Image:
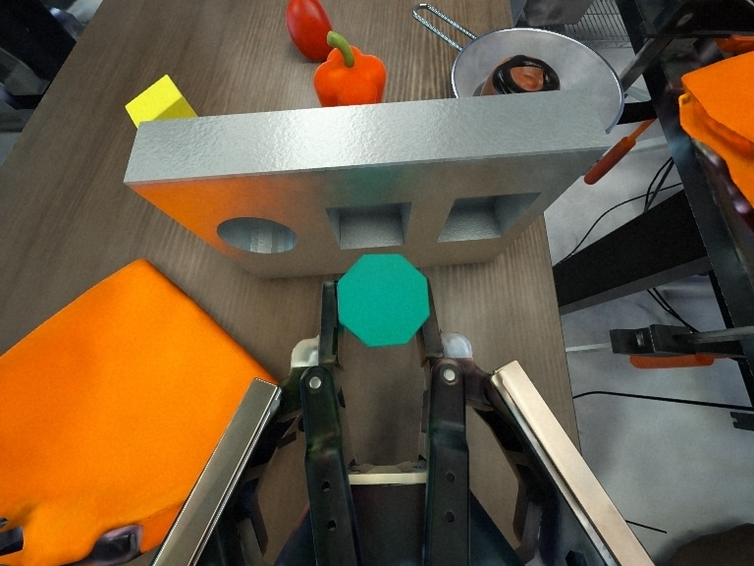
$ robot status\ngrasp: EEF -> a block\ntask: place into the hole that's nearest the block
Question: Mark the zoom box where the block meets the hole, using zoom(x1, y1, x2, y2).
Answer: zoom(260, 180, 490, 410)
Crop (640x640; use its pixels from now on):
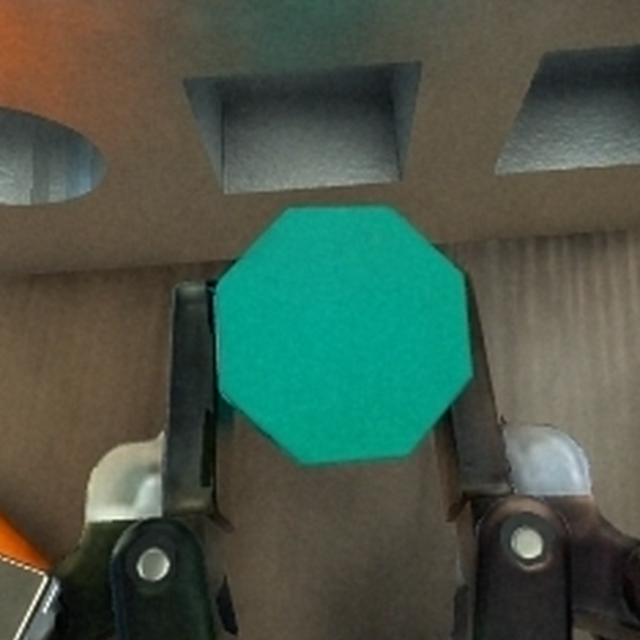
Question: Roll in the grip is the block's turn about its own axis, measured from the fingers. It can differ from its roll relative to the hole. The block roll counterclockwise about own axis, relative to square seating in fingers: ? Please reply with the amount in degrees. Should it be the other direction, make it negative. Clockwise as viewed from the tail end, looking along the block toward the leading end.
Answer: -11
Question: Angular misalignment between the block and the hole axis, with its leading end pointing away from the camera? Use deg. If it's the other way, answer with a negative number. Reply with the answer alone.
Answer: -11
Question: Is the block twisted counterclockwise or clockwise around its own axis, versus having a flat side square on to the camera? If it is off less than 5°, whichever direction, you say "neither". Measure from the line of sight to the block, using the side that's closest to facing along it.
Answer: Clockwise
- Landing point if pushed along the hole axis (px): (310, 138)
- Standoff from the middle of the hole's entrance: 18.7 mm
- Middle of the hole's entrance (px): (308, 137)
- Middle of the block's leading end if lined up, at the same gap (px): (315, 233)
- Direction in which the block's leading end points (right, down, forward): [-0.06, -0.99, 0.12]
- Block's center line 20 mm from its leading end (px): (324, 349)
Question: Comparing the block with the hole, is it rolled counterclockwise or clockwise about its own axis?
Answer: Clockwise
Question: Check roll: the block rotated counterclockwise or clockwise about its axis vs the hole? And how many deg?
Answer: Clockwise, 11°
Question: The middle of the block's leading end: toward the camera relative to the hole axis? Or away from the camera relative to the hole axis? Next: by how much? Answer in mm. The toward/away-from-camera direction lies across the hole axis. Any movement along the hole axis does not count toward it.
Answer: Away, 0.3 mm
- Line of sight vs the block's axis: 79°
